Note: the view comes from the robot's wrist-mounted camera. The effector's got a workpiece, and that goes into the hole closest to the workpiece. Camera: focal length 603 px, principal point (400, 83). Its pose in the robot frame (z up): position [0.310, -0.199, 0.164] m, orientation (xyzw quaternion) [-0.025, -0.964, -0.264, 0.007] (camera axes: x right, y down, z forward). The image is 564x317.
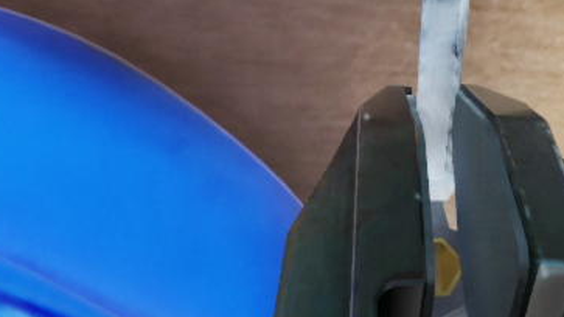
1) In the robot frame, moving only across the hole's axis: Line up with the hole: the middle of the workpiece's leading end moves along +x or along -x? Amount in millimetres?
1.6 mm +x
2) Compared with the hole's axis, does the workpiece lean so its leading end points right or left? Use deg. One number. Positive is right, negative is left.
-5
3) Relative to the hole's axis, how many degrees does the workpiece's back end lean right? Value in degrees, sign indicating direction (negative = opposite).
5
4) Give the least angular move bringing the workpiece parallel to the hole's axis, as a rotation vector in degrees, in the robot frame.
[2, 0, 5]
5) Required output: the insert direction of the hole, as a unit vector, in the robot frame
[0.00, 1.00, 0.00]
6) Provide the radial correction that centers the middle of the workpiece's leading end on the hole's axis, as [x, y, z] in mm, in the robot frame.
[1.6, 0.0, 0.3]
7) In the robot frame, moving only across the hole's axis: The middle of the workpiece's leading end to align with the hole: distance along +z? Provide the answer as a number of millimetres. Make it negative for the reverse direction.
0.3
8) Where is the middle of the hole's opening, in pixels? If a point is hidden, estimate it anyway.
(425, 266)
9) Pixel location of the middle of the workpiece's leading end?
(430, 184)
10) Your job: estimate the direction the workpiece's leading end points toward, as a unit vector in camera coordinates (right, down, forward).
[-0.04, 0.85, 0.53]
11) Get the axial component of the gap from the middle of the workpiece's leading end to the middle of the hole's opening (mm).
22.5
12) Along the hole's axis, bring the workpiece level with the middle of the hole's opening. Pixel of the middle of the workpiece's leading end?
(432, 264)
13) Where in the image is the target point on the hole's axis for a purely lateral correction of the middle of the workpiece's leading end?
(422, 185)
